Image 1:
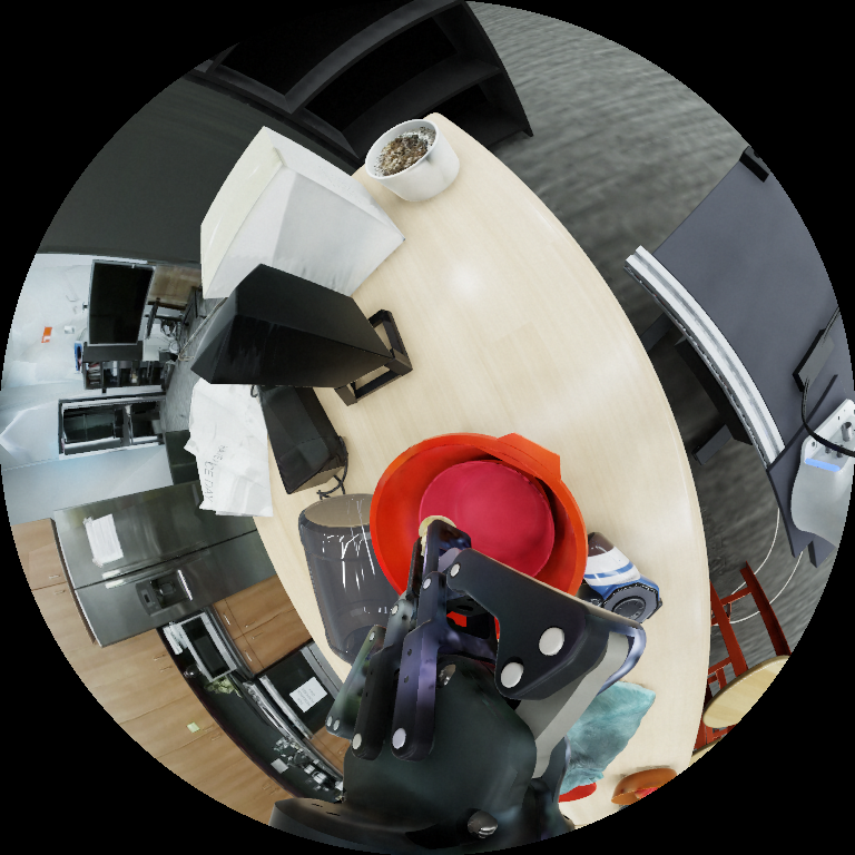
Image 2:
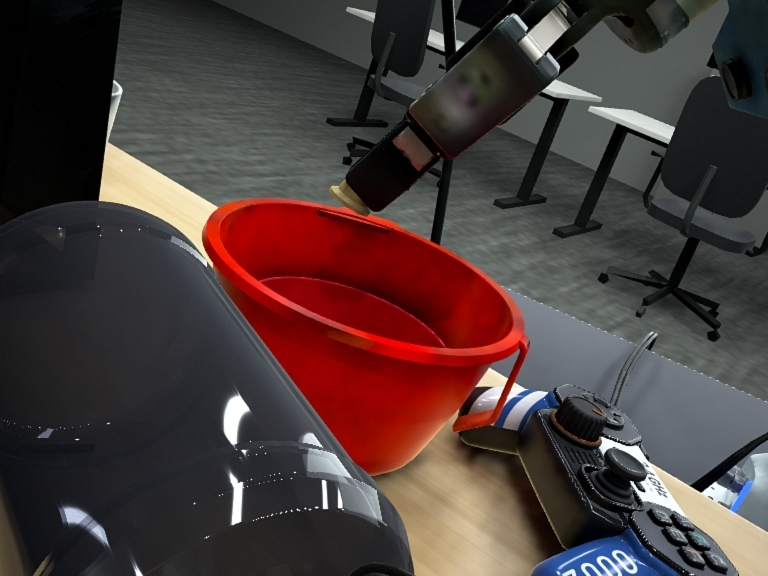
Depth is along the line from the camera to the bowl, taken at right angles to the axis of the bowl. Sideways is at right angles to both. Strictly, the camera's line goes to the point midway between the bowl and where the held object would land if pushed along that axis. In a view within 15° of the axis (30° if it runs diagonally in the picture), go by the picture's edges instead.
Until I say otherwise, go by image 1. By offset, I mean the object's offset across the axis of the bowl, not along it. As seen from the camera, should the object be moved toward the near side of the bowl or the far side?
far

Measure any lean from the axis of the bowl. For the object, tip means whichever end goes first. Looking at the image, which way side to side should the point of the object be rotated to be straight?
Right

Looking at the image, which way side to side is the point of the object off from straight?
Left

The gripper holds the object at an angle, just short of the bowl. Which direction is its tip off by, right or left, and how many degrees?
Left, 15 degrees

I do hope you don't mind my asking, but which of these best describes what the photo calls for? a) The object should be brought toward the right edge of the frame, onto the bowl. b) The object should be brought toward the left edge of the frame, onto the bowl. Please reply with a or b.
a

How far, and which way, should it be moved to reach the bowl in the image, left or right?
18.7 mm right
